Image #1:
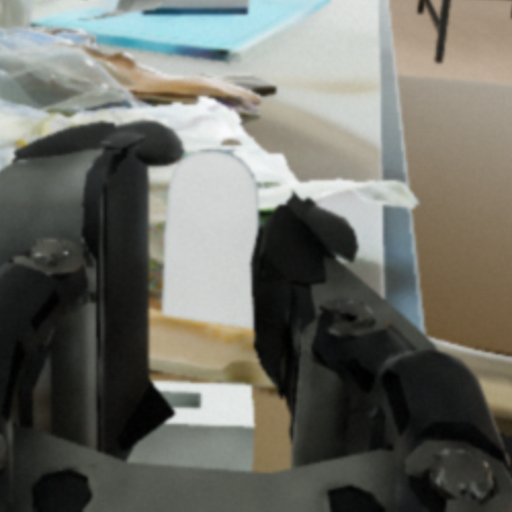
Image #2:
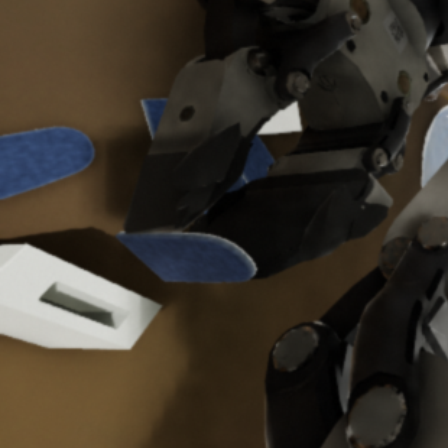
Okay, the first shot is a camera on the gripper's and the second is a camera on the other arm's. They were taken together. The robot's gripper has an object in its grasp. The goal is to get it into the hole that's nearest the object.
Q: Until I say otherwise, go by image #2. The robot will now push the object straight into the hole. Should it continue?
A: Not yet. Tilt the object's rear end 2 degrees toward the top of the picture, pivoting on its leading end. Turn it 12 degrees anticlockwise, as seen from its rear end. Shift the object 13 mm toward the bottom of the picture and 7 mm away from the viewer. Then guide it straight in.
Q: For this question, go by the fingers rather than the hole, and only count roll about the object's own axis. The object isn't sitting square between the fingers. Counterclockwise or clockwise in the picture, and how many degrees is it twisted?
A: Clockwise, 12°
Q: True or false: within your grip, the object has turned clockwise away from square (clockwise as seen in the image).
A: True
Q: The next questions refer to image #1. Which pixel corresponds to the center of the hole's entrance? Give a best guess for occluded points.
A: x=150, y=398
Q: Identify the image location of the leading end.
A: x=208, y=320
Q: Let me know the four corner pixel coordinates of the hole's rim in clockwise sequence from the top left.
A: x=101, y=388, x=201, y=392, x=201, y=408, x=98, y=405
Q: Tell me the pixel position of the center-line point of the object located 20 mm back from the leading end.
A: x=211, y=231
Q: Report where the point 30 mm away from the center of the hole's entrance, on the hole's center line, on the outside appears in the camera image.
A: x=151, y=282
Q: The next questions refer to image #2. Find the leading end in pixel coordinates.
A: x=143, y=257
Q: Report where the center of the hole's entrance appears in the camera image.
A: x=88, y=306
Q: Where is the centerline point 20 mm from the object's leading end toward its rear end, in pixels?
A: x=197, y=258
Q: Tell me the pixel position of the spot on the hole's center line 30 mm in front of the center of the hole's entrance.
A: x=167, y=306
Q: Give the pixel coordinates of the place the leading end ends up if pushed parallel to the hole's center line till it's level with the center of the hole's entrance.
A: x=72, y=259
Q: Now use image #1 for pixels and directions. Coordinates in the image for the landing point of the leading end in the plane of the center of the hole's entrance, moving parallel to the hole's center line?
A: x=204, y=428
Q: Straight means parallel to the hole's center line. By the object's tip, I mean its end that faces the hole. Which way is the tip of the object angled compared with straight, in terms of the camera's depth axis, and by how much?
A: Toward the camera, 3°
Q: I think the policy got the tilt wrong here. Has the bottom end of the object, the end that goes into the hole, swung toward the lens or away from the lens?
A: toward
